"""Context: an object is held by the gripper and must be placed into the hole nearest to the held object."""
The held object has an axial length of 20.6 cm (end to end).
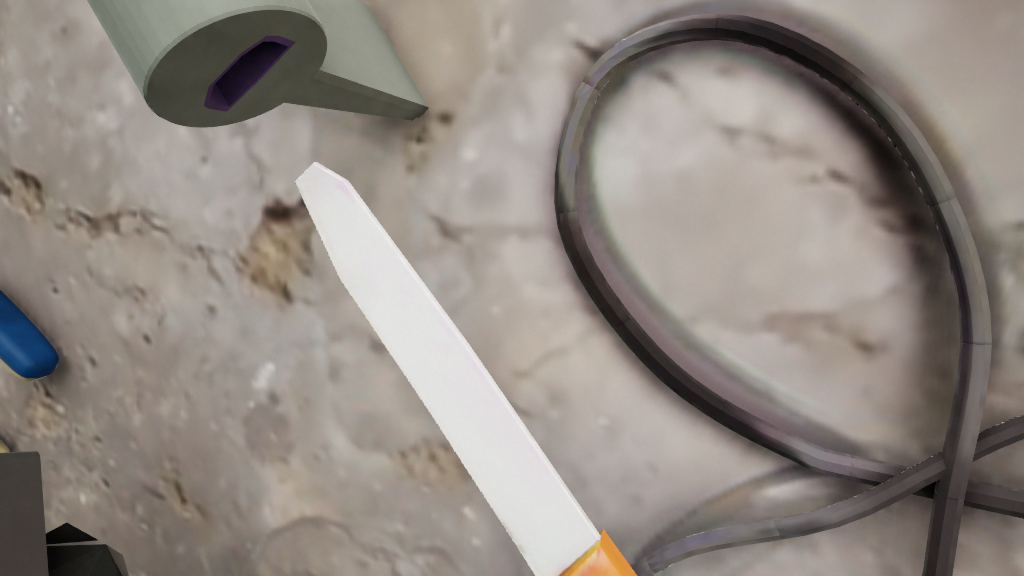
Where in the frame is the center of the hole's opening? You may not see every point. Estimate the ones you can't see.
(243, 74)
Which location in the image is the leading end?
(305, 171)
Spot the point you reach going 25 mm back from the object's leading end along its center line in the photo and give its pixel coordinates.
(372, 267)
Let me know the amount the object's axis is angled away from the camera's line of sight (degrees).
71
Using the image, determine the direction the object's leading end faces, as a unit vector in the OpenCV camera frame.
[-0.56, -0.83, -0.01]
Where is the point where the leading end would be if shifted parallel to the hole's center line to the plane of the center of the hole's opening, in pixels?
(263, 99)
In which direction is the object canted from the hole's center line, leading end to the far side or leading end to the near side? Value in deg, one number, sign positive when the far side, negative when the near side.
-1
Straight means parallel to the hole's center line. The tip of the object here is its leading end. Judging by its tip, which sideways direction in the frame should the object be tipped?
Right
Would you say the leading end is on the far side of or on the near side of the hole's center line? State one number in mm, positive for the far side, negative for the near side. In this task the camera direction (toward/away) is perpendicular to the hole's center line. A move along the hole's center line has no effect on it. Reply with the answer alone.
11.8
